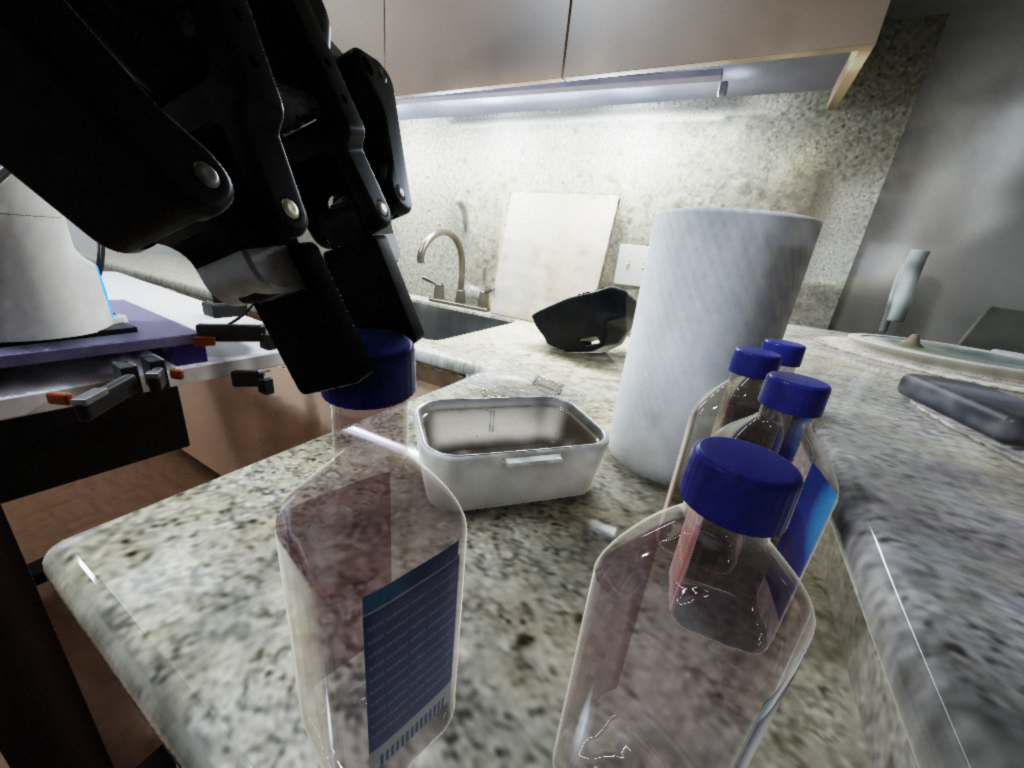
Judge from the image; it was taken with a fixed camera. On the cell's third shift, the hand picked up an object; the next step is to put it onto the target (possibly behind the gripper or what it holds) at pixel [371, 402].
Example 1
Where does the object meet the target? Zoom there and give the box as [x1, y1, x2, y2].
[280, 320, 420, 460]
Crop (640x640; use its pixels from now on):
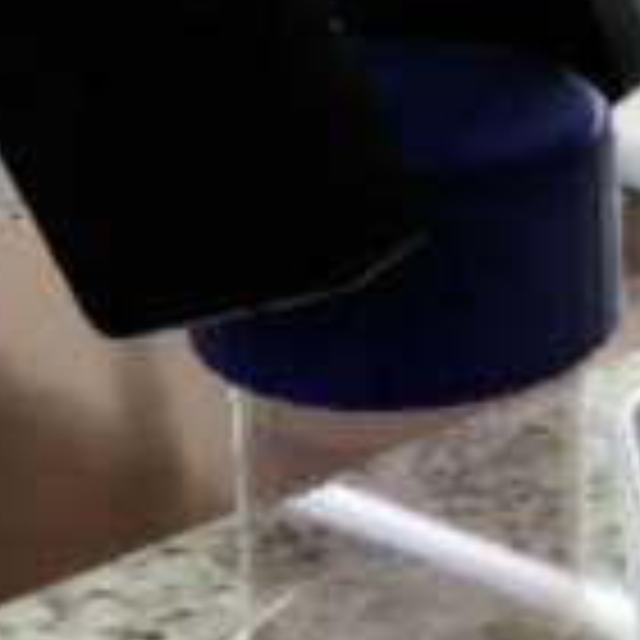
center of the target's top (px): (416, 376)
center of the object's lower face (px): (413, 308)
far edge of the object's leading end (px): (410, 223)
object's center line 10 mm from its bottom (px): (404, 187)
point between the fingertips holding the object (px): (415, 195)
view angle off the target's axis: 67°
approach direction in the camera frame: [-0.10, 0.94, 0.34]
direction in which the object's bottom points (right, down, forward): [-0.10, 0.89, 0.44]
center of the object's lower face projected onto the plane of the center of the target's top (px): (415, 377)
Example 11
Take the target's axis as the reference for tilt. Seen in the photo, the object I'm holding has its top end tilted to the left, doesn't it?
Yes
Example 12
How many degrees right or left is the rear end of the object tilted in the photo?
2° left.
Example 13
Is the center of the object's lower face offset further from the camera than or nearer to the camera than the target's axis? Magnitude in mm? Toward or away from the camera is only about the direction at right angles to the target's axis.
nearer, 0.3 mm
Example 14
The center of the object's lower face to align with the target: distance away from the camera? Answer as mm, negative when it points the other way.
0.3
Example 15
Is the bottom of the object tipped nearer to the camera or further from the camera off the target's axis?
further
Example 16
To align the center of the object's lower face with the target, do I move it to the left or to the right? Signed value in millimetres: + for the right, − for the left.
0.0
